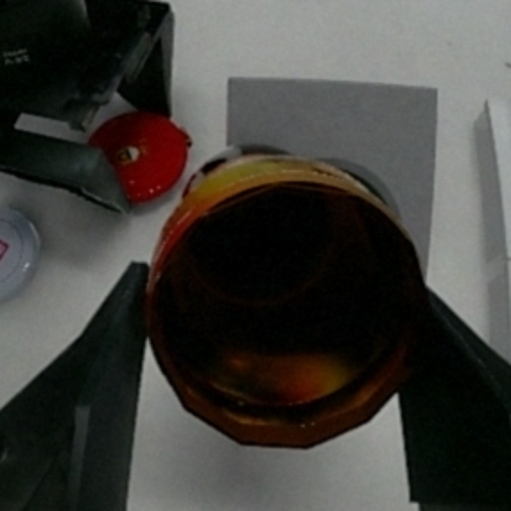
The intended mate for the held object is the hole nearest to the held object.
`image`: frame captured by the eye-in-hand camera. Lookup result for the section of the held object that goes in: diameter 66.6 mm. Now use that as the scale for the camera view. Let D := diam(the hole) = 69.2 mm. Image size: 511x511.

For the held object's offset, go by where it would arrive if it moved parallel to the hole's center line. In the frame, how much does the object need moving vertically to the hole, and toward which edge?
13.2 mm, toward the bottom edge

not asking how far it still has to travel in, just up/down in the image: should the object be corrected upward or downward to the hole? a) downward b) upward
a

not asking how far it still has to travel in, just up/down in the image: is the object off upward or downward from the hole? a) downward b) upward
b

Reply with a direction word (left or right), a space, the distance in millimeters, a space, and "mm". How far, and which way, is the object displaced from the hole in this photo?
left 36.6 mm

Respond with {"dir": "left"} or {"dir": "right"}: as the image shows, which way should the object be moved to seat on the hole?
{"dir": "right"}
